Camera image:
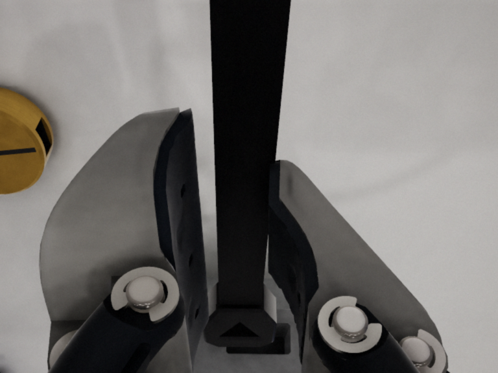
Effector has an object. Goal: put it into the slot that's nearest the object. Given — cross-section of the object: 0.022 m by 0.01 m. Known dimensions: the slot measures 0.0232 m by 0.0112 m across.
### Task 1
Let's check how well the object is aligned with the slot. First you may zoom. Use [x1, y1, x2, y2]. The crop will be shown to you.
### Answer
[110, 123, 360, 373]
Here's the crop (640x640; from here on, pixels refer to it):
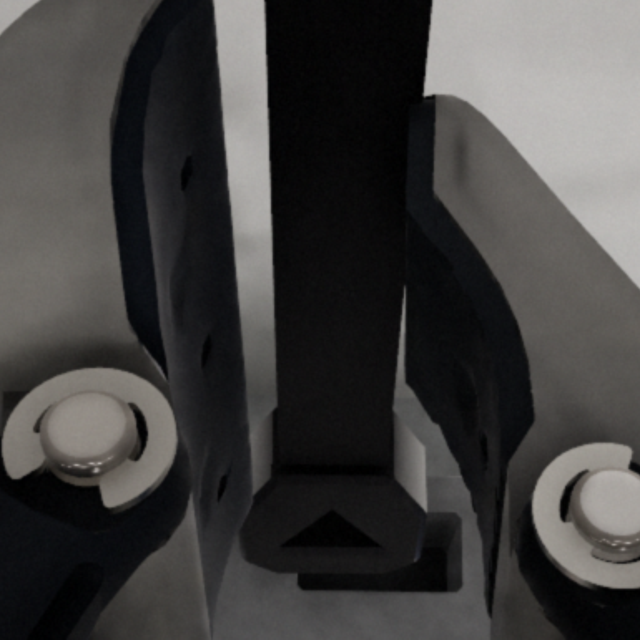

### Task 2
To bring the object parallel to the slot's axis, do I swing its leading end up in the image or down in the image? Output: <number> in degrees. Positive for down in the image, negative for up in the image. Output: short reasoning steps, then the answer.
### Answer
Leading end at [330, 537]
50 mm back along its center line: [336, 335]
If it were straight, that would be at [339, 428]
The difference has a component of 96.1 px up in the image
At about 9.79 px/mm, that's 96.1 / 9.79 = 9.8 mm
Its rear end leans asin(9.8 / 50) = 11° that way, so its leading end points down in the image
Answer: -11

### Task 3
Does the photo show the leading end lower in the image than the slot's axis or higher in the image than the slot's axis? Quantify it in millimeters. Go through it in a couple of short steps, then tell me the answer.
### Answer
Leading end at [330, 537], slot at [379, 550]
Gap along the axis ≈ 22.4 mm
Pushed straight in, it lands at [327, 571]
Its miss has a component of 21.3 px down in the image
Scale that way ≈ 7.24 px/mm
Offset = 21.3 / 7.24 = 2.9 mm
Answer: Lower, 2.9 mm
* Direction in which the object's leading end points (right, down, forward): [-0.03, 0.60, 0.80]
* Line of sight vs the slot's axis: 12°
